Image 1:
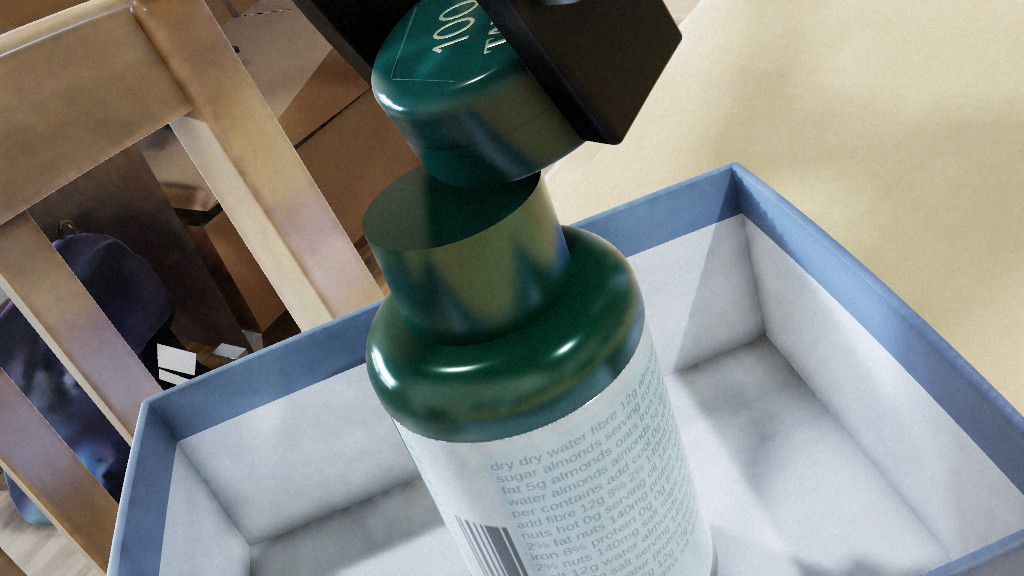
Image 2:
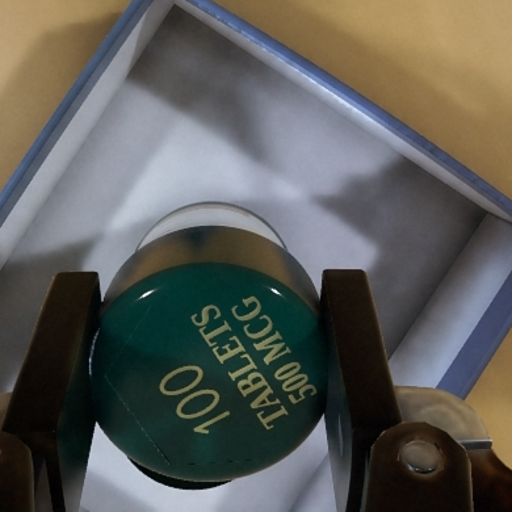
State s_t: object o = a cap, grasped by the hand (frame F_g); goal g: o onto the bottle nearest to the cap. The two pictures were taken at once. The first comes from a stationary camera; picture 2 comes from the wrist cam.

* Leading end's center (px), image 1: x=525, y=104
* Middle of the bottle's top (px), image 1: x=450, y=194
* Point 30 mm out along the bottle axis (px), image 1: x=382, y=24
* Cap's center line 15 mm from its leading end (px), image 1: x=484, y=32
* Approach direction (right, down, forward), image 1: [0.30, 0.78, 0.54]
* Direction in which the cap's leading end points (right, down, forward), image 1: [0.44, 0.63, 0.64]
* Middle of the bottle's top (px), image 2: x=194, y=410
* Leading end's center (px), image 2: x=212, y=325
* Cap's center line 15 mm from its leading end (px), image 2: x=209, y=372
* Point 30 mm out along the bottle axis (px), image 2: x=184, y=489
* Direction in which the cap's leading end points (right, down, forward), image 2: [-0.05, -0.28, 0.96]
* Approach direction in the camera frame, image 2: [-0.05, -0.06, 1.00]
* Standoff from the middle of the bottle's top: 6.9 mm
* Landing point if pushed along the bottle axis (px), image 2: x=213, y=314
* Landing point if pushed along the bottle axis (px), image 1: x=537, y=140

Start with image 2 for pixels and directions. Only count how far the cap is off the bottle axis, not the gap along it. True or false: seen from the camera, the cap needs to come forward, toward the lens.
False

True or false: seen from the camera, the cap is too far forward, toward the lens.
True

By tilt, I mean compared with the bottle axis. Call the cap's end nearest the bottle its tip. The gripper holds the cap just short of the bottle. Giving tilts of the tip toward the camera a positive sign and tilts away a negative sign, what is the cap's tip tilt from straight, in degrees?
+13°

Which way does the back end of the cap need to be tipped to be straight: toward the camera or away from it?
The back end needs to be tipped toward the camera.

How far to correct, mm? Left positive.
1.3 mm
